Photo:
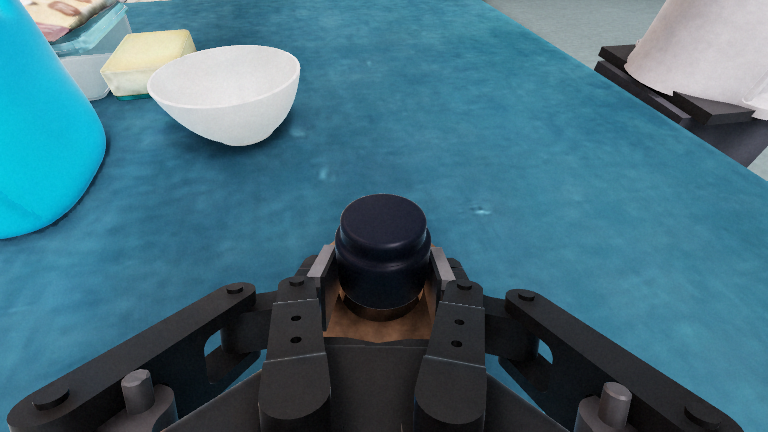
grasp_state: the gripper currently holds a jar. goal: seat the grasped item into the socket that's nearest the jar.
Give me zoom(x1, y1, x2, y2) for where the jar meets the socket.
zoom(260, 180, 440, 360)
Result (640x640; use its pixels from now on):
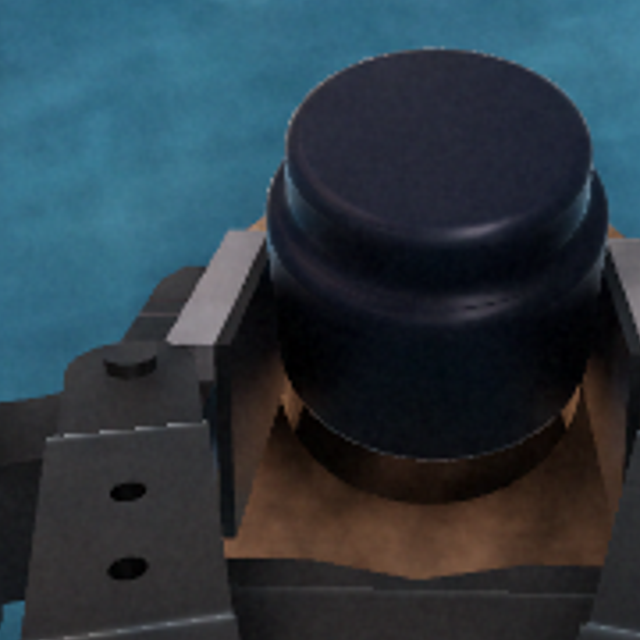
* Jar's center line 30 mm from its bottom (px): [438, 162]
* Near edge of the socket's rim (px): [431, 504]
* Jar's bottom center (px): [434, 340]
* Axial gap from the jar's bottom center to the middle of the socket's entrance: 9.4 mm

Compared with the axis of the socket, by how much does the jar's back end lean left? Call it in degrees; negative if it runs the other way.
-1
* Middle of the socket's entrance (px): [430, 364]

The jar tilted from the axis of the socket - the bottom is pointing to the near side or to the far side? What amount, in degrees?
Near side, 8 degrees

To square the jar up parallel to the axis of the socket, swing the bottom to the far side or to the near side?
Far side
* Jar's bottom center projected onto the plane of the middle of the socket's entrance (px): [435, 379]
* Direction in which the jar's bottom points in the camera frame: [-0.02, 0.79, 0.62]
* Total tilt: 8 degrees
